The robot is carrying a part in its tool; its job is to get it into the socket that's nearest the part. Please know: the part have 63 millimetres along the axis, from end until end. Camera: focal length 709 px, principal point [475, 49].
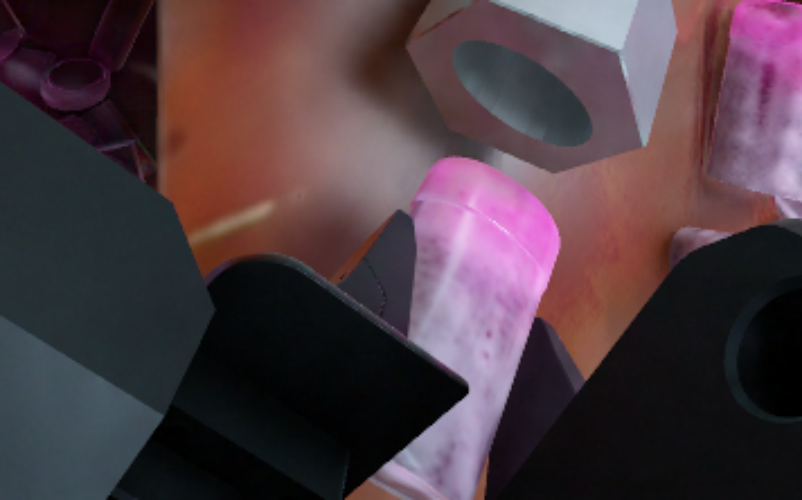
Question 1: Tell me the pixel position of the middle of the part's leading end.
[500, 196]
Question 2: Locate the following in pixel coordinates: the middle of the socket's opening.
[522, 95]
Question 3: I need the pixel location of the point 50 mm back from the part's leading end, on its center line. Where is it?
[414, 403]
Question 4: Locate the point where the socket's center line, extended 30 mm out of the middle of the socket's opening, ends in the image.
[477, 199]
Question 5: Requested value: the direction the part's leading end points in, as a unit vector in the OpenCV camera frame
[0.35, -0.65, 0.67]
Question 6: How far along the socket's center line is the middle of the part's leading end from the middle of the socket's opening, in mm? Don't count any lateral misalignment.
19.3 mm
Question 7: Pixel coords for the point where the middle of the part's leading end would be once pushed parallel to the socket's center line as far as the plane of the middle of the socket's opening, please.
[526, 133]
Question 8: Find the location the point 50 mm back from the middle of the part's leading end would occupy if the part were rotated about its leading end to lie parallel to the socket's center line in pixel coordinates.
[413, 407]
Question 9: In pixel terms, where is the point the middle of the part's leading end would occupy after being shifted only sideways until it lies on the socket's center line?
[494, 159]
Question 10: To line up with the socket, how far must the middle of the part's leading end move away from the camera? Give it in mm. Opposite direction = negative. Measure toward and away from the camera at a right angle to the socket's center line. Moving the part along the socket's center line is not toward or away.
-14.3
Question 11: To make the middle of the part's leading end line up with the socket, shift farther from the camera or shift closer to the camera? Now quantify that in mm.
closer, 14.3 mm
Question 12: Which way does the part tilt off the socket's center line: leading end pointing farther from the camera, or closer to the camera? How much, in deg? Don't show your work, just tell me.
farther, 4°
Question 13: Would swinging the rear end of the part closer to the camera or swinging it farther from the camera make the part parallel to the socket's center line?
farther
